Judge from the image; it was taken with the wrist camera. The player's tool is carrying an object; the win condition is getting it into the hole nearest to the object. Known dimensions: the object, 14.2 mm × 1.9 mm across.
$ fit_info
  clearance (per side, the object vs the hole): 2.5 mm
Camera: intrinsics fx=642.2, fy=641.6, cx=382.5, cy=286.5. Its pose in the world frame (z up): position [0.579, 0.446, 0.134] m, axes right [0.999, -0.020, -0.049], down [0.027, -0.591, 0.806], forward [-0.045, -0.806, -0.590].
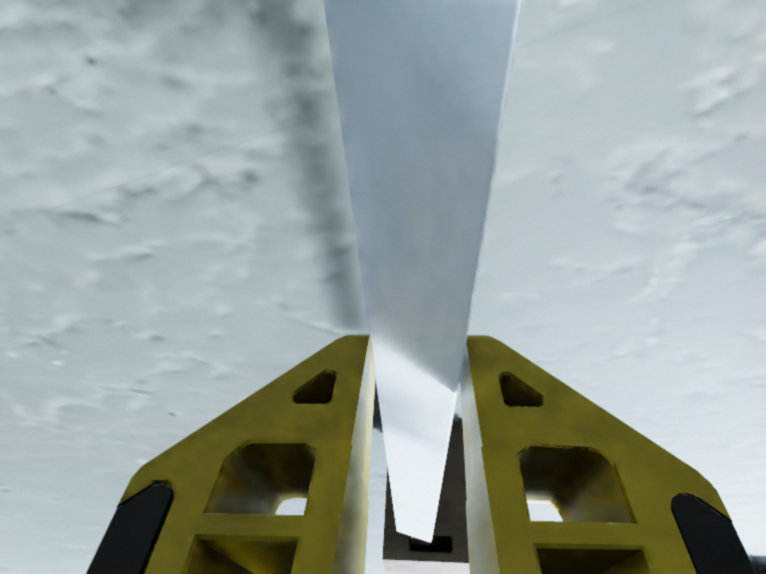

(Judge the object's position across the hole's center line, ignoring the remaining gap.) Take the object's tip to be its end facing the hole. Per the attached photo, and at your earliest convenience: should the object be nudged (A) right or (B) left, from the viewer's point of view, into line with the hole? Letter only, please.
A
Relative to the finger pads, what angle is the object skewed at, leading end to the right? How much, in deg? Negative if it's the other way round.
-1
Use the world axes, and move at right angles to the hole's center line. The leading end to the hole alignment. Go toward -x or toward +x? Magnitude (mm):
6.1 mm +x
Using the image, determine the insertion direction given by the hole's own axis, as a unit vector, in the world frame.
[0.04, -1.00, 0.00]
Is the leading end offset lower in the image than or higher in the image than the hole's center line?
Lower
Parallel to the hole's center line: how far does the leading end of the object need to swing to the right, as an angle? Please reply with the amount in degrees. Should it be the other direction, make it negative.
+1
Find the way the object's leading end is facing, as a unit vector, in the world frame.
[0.01, -0.99, -0.12]
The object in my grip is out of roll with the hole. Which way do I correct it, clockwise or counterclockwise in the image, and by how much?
Counterclockwise, by 15°.
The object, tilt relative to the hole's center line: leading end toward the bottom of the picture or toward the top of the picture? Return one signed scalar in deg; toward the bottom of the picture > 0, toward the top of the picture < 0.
-7
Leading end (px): [414, 534]
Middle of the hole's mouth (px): [430, 543]
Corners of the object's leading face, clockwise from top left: [397, 526], [432, 537], [431, 542], [396, 531]
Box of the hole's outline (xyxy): [408, 534, 452, 552]
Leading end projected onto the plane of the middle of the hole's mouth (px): [416, 558]
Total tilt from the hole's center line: 7°
